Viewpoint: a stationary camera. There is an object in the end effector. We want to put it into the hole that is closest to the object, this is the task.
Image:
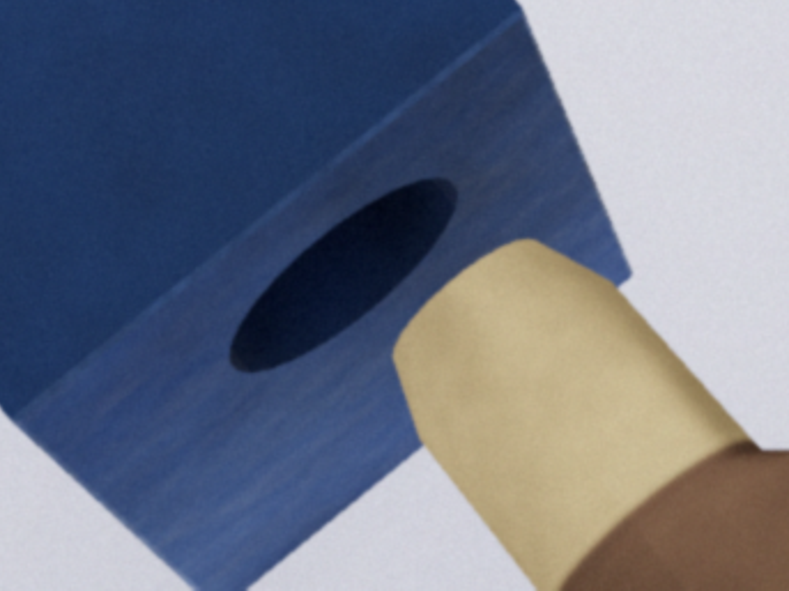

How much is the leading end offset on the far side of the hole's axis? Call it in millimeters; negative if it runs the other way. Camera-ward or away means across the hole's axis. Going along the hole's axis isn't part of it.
-5.1
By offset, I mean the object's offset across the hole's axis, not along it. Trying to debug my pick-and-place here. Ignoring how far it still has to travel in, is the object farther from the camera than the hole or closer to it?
Closer
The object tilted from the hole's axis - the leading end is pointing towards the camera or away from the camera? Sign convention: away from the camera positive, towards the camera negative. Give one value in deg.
-0.7
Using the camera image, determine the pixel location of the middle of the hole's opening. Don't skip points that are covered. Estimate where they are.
(344,276)
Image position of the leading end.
(459,294)
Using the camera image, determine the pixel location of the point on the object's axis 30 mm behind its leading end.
(656,529)
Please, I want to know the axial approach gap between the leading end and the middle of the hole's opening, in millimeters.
10.5 mm
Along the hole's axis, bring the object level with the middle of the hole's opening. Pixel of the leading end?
(393,214)
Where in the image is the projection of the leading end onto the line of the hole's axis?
(409,355)
